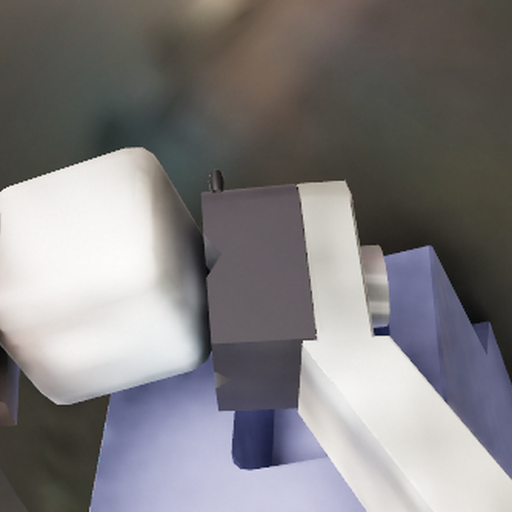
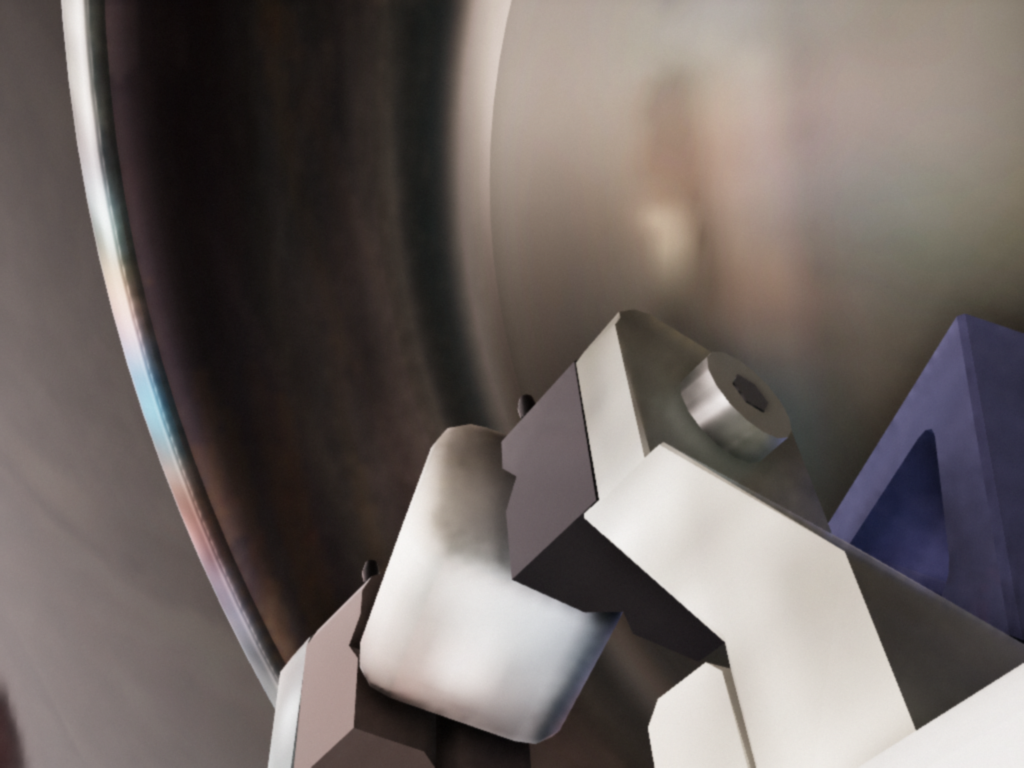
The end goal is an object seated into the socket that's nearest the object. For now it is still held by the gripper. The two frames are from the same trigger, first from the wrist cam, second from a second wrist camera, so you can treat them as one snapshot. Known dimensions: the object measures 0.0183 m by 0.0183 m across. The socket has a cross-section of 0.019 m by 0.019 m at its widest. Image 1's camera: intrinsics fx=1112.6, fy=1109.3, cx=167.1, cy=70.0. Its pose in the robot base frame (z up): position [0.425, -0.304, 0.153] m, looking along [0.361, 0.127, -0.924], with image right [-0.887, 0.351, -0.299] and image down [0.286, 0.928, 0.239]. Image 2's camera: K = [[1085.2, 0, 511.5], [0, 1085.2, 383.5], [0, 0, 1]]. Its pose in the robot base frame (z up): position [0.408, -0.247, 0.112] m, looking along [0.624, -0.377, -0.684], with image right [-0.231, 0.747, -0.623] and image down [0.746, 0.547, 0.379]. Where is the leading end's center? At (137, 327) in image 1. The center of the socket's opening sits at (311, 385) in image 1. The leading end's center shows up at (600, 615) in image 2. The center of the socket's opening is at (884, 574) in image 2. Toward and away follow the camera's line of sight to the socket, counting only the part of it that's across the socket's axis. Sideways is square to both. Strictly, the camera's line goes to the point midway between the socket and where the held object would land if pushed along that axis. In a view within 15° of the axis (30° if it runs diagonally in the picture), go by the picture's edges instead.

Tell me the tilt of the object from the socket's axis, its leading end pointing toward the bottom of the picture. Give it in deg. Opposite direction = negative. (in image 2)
0
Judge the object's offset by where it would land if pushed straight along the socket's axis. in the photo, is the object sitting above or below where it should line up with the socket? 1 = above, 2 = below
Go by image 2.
2
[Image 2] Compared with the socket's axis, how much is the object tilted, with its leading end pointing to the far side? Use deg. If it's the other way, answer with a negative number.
5
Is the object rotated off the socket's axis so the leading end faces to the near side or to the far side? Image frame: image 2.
far side
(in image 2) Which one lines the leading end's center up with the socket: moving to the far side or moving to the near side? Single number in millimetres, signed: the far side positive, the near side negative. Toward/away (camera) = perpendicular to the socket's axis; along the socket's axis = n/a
-5
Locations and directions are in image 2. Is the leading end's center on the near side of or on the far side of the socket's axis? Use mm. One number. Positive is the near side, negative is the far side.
-5
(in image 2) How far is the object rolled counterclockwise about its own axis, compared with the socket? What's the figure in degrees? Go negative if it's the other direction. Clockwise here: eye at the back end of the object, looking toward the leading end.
7
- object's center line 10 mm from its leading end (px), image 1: (96, 270)
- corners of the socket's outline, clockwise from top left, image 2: (932, 416), (952, 585), (835, 737), (835, 565)
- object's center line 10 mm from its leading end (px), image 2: (489, 576)
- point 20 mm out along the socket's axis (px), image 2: (647, 491)
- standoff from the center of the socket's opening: 20 mm
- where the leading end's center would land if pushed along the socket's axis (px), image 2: (825, 695)
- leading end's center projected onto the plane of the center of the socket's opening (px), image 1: (217, 432)
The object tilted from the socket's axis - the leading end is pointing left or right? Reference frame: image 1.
left
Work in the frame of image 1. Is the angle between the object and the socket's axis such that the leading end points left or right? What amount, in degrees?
left, 2°
